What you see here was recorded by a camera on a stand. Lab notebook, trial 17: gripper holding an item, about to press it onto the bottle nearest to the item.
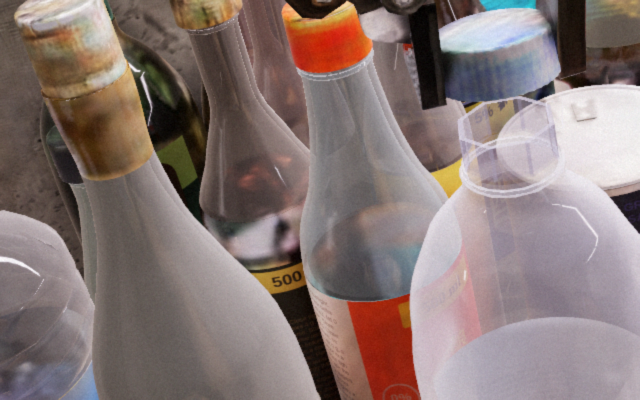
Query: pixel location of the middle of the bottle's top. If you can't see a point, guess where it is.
(505, 121)
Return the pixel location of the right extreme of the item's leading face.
(561, 66)
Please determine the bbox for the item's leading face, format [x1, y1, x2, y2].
[438, 54, 561, 102]
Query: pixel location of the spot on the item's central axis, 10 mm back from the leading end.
(493, 42)
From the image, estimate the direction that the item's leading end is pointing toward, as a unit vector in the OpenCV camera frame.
[0.22, 0.88, 0.42]
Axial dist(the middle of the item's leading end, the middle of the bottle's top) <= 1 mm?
No
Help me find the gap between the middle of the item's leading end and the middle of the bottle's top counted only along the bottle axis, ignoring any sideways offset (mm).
14
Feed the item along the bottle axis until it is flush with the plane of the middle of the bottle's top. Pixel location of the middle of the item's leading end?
(506, 121)
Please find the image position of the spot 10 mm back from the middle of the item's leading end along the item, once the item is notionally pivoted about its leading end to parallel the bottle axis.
(493, 44)
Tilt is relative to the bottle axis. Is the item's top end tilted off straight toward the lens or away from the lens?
Away from the lens, 7.5 degrees.
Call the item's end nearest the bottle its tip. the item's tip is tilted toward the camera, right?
yes
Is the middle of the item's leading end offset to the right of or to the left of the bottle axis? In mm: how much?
0 mm
